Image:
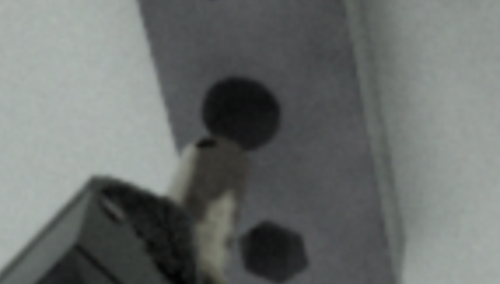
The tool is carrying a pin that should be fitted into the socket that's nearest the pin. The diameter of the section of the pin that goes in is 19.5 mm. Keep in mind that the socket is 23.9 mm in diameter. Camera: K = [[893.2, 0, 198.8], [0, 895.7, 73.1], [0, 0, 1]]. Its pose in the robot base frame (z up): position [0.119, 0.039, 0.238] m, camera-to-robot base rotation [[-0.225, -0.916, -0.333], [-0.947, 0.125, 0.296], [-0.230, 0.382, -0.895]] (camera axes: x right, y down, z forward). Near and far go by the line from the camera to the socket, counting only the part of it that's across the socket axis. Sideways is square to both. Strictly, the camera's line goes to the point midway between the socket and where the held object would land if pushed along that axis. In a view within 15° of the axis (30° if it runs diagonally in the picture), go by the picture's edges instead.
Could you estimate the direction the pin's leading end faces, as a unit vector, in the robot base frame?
[-0.04, 0.06, -1.00]
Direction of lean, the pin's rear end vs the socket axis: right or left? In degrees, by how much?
2° right
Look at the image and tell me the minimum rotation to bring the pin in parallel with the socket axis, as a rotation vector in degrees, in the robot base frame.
[-4, -2, 0]
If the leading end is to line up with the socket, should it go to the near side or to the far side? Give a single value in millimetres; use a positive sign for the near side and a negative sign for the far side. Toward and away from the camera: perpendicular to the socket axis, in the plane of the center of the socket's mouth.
2
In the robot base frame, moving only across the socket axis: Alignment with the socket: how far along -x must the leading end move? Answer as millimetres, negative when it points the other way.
-1
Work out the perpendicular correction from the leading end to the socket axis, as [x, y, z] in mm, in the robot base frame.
[1.2, -1.0, 0.0]
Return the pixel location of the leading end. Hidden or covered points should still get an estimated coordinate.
x=215, y=169
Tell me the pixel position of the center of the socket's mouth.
x=240, y=114
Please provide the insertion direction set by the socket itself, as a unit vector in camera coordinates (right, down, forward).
[0.23, -0.38, 0.89]
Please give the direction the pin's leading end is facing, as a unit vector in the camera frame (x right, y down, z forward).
[0.18, -0.34, 0.92]
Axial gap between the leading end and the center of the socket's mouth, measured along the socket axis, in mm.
31 mm
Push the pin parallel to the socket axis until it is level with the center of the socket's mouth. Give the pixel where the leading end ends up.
x=238, y=118
